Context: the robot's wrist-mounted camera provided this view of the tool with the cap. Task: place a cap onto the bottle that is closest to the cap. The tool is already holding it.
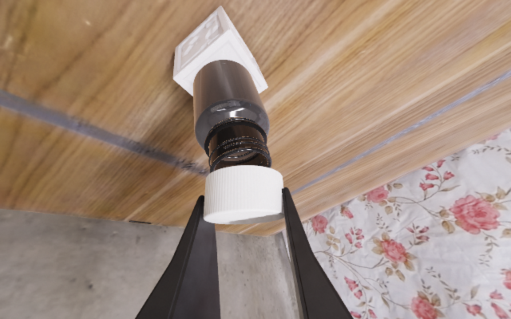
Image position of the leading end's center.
(244, 180)

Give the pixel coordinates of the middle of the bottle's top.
(242, 170)

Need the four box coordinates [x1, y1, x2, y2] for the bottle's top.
[210, 149, 272, 186]

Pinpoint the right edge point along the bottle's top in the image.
(272, 163)

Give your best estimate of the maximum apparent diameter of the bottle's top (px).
63

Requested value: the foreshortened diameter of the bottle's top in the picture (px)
35

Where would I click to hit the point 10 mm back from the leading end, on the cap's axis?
(245, 200)

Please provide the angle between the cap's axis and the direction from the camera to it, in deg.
70.3

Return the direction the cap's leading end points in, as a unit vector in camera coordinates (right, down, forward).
[-0.05, -0.90, 0.44]

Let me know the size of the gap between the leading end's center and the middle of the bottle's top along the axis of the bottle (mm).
7.6

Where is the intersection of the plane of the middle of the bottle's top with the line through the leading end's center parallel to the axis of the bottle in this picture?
(241, 168)

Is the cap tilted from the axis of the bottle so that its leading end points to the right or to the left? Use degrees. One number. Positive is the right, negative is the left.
+10.5

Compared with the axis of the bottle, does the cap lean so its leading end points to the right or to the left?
Right

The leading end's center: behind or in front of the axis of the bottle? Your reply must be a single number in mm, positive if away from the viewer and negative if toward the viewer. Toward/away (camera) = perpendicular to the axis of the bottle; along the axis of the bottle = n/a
-2.2

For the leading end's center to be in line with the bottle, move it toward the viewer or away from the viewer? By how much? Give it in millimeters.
2.2 mm away

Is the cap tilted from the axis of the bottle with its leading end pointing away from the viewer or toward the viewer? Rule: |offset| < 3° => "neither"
Toward

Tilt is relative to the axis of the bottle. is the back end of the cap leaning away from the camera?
yes
